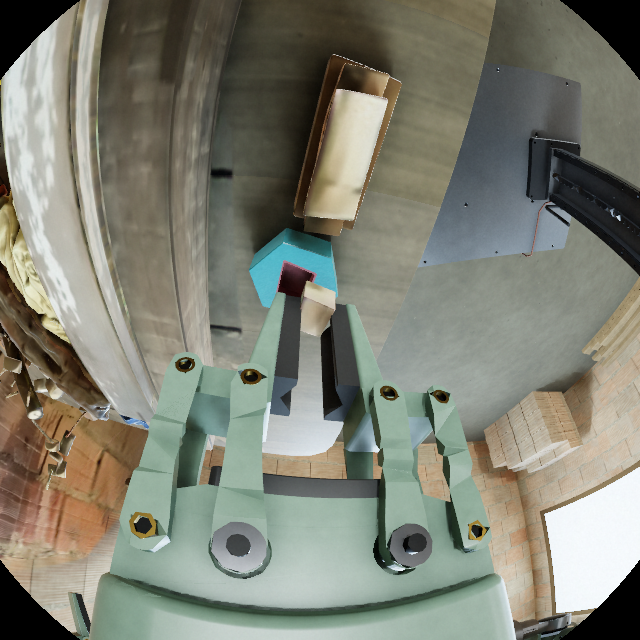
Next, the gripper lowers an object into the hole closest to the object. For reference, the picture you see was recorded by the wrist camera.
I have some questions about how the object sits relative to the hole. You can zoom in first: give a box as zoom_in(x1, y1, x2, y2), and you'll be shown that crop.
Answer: zoom_in(250, 220, 390, 360)
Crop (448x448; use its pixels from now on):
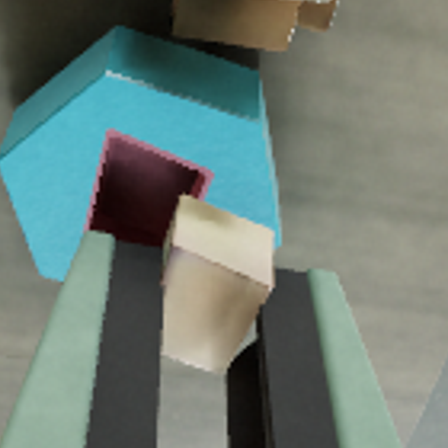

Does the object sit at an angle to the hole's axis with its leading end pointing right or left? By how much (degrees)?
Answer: 0°

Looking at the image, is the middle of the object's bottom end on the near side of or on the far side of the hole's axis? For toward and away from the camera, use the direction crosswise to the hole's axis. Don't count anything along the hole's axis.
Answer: Near side

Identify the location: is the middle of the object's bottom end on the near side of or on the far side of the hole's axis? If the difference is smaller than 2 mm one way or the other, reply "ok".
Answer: Near side

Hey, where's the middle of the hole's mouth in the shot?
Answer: (140, 204)

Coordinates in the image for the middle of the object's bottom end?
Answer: (205, 258)

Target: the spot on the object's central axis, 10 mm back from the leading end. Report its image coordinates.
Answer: (203, 305)

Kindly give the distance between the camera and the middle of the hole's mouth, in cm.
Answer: 14.4 cm

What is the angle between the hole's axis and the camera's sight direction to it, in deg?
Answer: 37°

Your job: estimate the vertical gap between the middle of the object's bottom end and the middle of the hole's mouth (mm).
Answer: 16.2 mm

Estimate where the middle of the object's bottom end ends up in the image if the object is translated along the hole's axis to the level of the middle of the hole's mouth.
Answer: (208, 194)

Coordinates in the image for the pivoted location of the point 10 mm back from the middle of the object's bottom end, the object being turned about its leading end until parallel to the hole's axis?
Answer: (203, 304)
